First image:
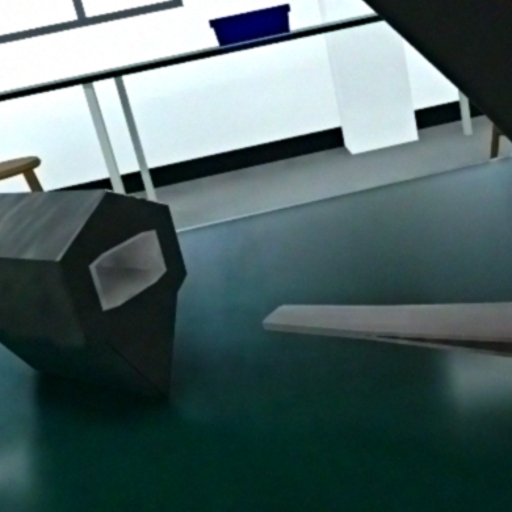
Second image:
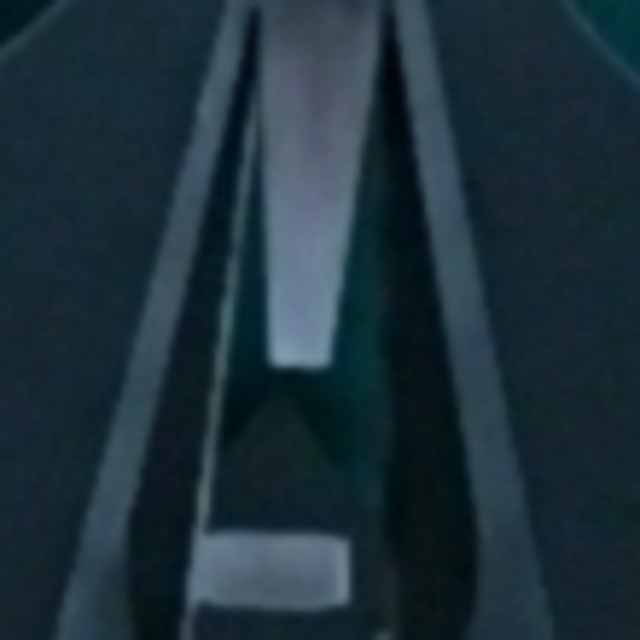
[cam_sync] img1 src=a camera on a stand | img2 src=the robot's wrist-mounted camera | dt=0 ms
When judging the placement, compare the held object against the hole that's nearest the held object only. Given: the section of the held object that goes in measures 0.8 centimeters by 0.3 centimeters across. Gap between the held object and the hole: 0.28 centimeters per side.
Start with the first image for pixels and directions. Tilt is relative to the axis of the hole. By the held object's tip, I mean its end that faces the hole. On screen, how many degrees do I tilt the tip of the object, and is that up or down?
2.8°, up
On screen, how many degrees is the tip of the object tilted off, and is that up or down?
2.8°, down
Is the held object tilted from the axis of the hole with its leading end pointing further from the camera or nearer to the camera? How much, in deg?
5.3° further
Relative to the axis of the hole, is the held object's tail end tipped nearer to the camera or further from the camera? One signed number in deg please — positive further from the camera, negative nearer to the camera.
-5.3
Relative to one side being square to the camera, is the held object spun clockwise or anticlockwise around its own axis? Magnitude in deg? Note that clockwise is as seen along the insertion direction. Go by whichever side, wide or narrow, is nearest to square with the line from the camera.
30.3° anticlockwise
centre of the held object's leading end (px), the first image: [274, 317]
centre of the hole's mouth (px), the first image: [130, 268]
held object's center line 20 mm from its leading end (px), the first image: [396, 322]
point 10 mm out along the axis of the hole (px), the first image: [171, 271]
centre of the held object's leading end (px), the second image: [299, 360]
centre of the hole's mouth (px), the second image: [271, 569]
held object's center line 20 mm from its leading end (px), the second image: [307, 234]
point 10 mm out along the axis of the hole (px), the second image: [267, 521]
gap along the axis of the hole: 32 mm
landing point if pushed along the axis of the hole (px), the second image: [307, 536]
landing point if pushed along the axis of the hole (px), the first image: [122, 300]
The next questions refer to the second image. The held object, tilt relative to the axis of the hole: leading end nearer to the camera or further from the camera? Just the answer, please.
further
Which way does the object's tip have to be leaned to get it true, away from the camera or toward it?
Toward
